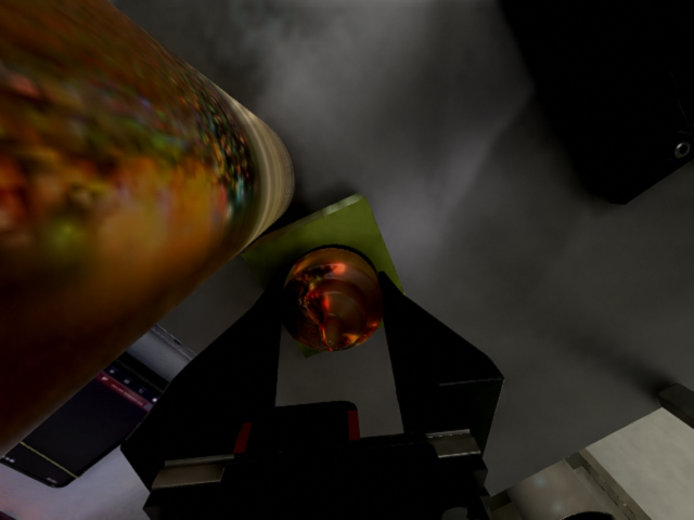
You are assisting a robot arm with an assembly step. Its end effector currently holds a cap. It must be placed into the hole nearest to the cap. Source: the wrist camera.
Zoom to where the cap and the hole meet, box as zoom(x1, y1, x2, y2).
zoom(250, 220, 410, 380)
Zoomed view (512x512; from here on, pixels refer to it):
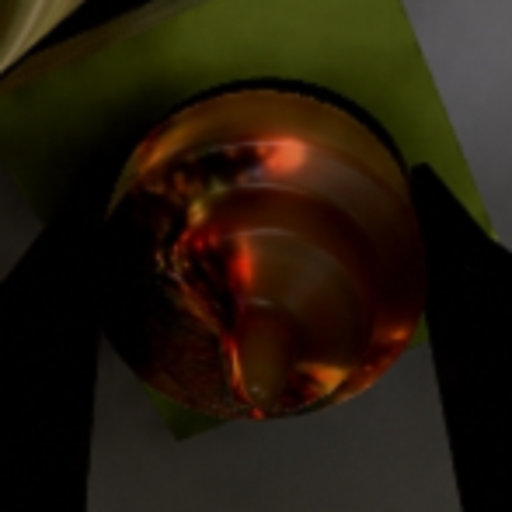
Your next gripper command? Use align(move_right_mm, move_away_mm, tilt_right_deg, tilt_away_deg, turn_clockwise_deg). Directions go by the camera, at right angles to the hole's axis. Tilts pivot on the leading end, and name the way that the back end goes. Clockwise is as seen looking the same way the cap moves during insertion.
align(1.2, 0.3, 1, -3, 0)
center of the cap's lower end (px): [262, 229]
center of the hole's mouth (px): [268, 220]
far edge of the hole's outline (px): [271, 347]
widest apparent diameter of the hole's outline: 298 px
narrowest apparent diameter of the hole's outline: 268 px
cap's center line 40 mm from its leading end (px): [260, 365]
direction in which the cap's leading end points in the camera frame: [-0.05, -0.38, 0.92]
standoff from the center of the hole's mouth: 4.5 mm
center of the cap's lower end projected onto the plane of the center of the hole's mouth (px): [262, 219]
